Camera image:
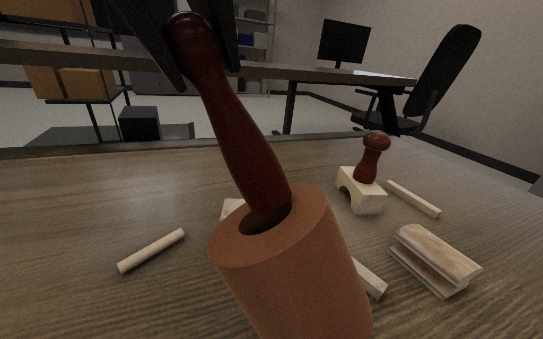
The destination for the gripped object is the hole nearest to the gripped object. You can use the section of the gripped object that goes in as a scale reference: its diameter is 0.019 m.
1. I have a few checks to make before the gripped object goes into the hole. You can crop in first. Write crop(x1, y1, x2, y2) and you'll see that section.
crop(110, 0, 390, 280)
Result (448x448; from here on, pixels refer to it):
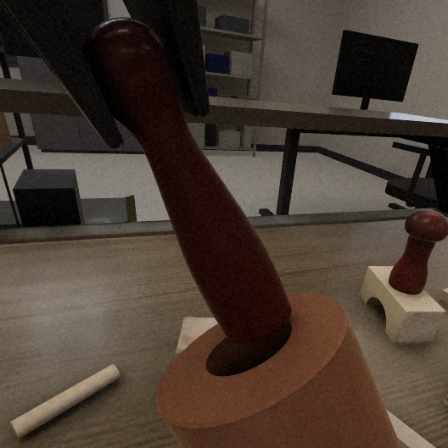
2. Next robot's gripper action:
Move the gripped object 4.9 mm left and 3.9 mm towards the camera. Then push it straight in.
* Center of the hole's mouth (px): (248, 344)
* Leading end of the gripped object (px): (260, 324)
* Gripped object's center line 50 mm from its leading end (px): (164, 131)
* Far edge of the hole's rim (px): (241, 327)
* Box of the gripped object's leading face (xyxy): [229, 305, 293, 346]
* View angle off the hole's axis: 65 degrees
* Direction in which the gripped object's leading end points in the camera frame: [0.42, 0.87, 0.25]
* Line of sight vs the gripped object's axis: 67 degrees
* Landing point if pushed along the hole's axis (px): (263, 328)
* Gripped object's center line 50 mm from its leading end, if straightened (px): (165, 130)
